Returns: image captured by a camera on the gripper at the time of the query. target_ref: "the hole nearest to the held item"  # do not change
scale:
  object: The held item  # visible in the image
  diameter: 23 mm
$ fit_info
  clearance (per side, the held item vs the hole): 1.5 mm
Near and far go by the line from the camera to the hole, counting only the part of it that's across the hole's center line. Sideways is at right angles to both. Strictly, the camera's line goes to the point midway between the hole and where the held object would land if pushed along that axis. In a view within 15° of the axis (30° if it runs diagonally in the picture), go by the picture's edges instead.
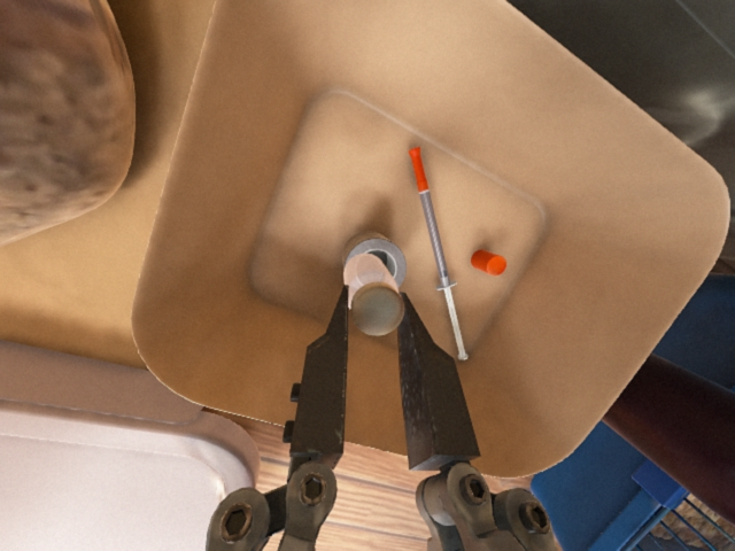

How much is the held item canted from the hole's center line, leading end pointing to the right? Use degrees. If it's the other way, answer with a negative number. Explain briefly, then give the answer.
Leading end at (364, 273)
50 mm back along its center line: (377, 310)
If it were straight, that would be at (379, 308)
The difference has a component of 2.4 px to the left
At about 2.71 px/mm, that's 2.4 / 2.71 = 0.9 mm
Its rear end leans asin(0.9 / 50) = 1° that way, so its leading end points to the right
So: 1
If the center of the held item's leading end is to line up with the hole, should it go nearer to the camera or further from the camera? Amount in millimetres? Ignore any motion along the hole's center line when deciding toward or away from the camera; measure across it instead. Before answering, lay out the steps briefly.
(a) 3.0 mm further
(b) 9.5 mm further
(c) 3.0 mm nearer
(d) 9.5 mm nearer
Leading end at (364, 273), hole at (375, 269)
Gap along the axis ≈ 26.0 mm
Pushed straight in, it lands at (360, 262)
Its miss has a component of 13.9 px nearer to the camera
Scale that way ≈ 1.47 px/mm
Offset = 13.9 / 1.47 = 9.5 mm
So: b
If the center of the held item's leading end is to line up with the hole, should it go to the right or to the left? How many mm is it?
7.0 mm right
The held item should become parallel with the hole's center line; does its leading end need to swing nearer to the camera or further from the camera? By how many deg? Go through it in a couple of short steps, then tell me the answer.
Leading end at (364, 273)
50 mm back along its center line: (377, 310)
If it were straight, that would be at (379, 308)
The difference has a component of 0.4 px further from the camera
At about 2.47 px/mm, that's 0.4 / 2.47 = 0.2 mm
Its rear end leans asin(0.2 / 50) = 0° that way
So: 0 degrees
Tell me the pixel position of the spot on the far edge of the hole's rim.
(384, 286)
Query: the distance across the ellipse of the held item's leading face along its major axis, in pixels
41
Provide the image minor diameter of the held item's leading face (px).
39
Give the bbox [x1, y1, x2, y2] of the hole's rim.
[356, 250, 395, 288]
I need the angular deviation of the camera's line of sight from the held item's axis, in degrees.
17
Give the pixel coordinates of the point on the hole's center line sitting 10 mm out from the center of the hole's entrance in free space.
(378, 273)
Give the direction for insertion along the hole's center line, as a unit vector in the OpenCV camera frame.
[-0.12, -0.27, 0.95]
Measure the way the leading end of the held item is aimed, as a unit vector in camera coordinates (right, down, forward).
[-0.11, -0.29, 0.95]
